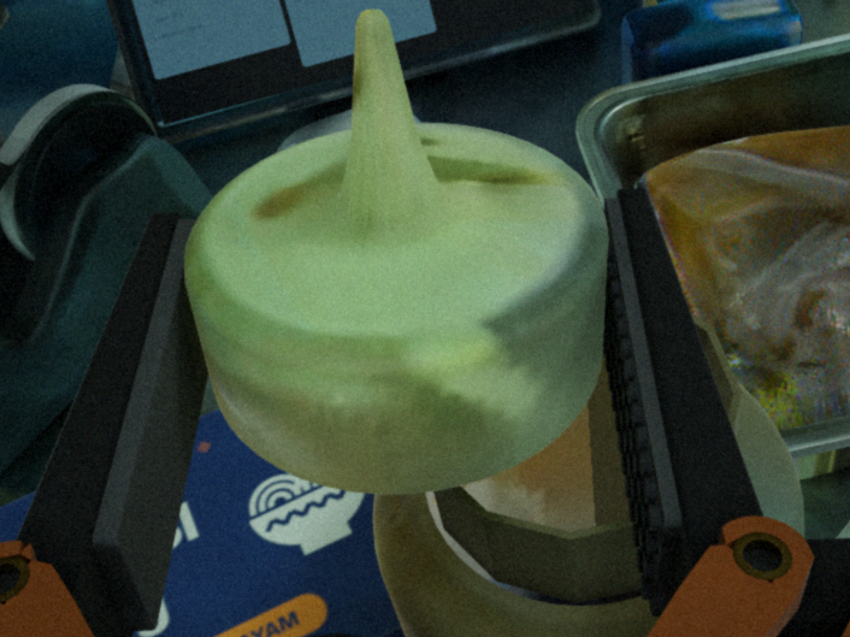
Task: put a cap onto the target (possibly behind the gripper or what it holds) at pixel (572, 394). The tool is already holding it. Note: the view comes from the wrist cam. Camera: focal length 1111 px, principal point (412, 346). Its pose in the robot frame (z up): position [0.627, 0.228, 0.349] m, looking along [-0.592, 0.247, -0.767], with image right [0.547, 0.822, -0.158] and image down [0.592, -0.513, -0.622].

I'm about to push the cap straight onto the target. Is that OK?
No. Tilt the cap's top 6° left and 10° to the near side, pivoting on its bottom. Move the cap 26.9 mm right. Then push it straight on.
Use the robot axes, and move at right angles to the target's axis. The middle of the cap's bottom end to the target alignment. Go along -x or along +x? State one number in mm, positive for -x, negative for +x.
-12.8
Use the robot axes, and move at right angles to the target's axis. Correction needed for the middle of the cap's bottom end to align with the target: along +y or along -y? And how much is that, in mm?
23.7 mm +y
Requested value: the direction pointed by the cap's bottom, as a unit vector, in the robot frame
[0.10, -0.17, -0.98]
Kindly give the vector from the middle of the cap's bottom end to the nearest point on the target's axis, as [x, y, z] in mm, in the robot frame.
[12.8, 23.7, 0.0]
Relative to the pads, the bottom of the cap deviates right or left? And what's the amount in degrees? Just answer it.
0°
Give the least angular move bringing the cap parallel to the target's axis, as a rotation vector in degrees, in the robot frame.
[10, 6, 0]
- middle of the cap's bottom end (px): (406, 351)
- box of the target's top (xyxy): [412, 274, 740, 538]
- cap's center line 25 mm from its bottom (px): (393, 227)
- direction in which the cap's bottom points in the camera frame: [0.07, 0.76, 0.65]
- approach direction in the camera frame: [0.16, 0.62, 0.77]
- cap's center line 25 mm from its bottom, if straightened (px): (379, 248)
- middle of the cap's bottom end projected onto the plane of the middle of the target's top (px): (424, 419)
